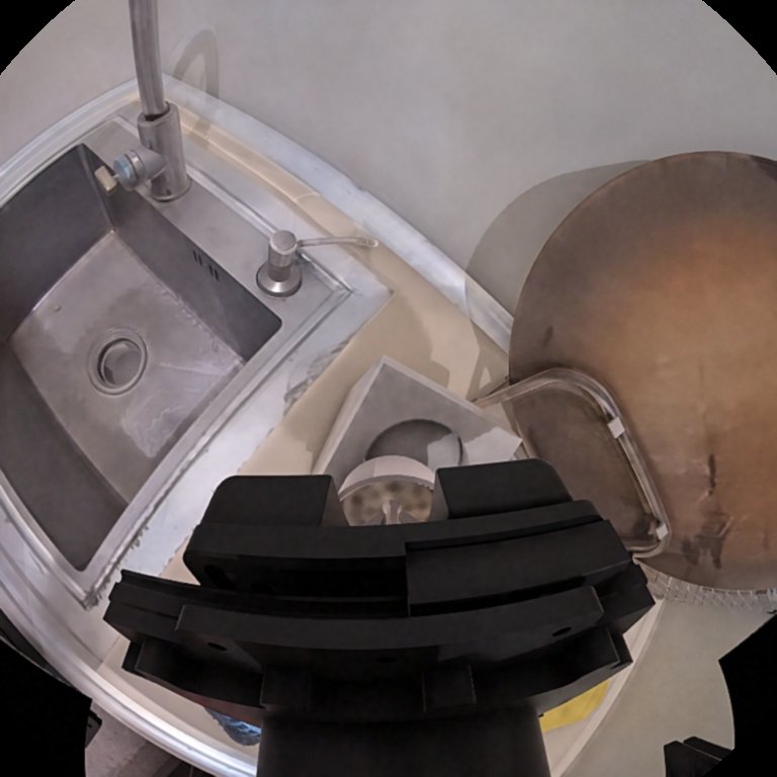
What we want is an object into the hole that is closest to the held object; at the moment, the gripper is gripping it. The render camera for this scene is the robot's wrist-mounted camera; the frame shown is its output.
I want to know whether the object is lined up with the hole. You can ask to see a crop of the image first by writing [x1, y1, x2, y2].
[280, 320, 520, 560]
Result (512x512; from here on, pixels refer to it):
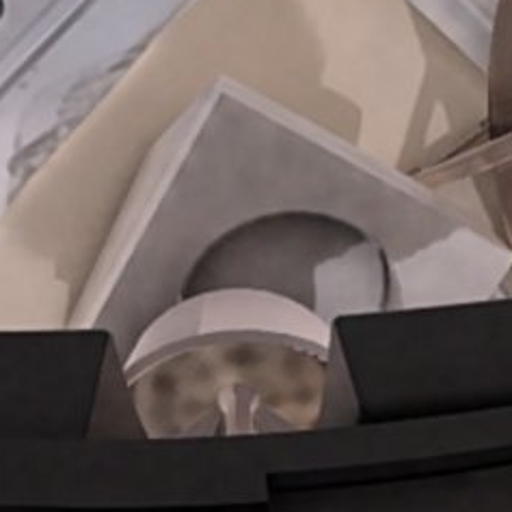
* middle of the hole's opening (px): (291, 318)
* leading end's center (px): (237, 390)
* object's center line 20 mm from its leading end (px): (240, 433)
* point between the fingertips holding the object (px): (237, 424)
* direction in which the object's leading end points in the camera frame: [-0.02, -0.19, 0.98]
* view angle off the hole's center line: 27°
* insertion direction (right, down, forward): [-0.01, -0.23, 0.97]
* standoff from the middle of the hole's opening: 19 mm
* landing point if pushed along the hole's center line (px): (236, 353)

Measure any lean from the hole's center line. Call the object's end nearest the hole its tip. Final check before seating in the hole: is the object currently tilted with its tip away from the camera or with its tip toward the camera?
It is tilted with its tip 2° away from the camera.

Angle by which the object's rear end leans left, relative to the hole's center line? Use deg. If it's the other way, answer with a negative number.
0

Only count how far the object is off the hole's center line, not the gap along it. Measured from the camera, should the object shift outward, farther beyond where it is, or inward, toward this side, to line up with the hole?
Inward
